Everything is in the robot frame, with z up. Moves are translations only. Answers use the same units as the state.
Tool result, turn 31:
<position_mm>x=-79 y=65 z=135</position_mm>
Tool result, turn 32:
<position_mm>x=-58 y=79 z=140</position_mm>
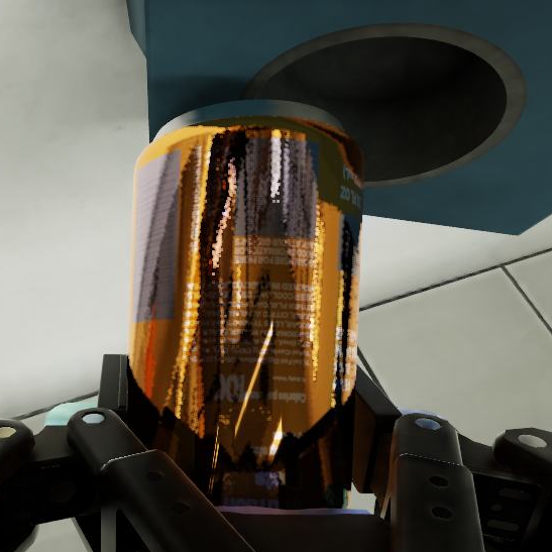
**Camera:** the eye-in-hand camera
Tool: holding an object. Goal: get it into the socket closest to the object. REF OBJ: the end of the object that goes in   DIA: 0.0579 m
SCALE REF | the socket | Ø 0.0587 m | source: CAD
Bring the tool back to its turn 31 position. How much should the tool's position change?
x=-21 y=-14 z=-5
